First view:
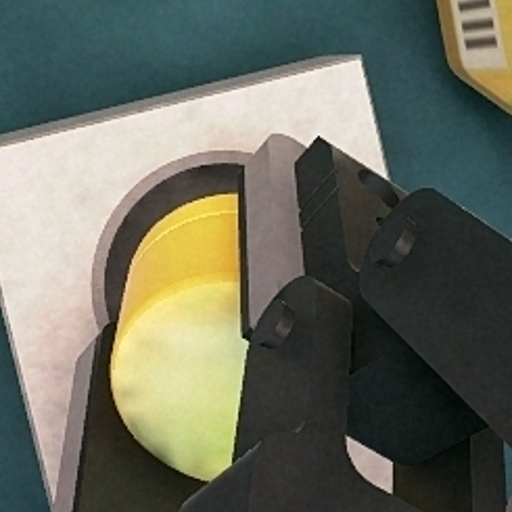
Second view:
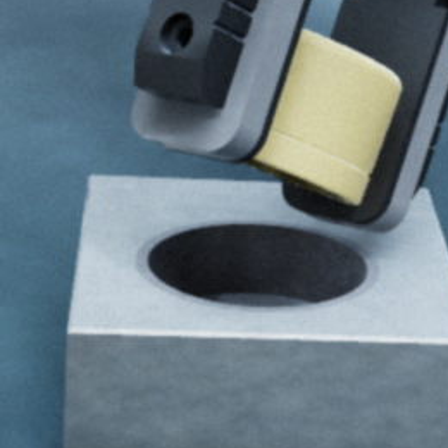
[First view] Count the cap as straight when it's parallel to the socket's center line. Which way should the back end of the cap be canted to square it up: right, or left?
It should be canted right.

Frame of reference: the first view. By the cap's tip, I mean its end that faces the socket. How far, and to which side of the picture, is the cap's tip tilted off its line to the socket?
15° to the right

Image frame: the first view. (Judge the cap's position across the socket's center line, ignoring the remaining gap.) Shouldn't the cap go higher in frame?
No

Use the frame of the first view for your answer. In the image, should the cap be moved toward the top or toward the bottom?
Bottom

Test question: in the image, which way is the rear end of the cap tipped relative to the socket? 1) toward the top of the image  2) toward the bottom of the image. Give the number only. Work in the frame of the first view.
2

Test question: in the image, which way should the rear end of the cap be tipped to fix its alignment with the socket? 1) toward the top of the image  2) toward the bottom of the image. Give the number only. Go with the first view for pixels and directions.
1
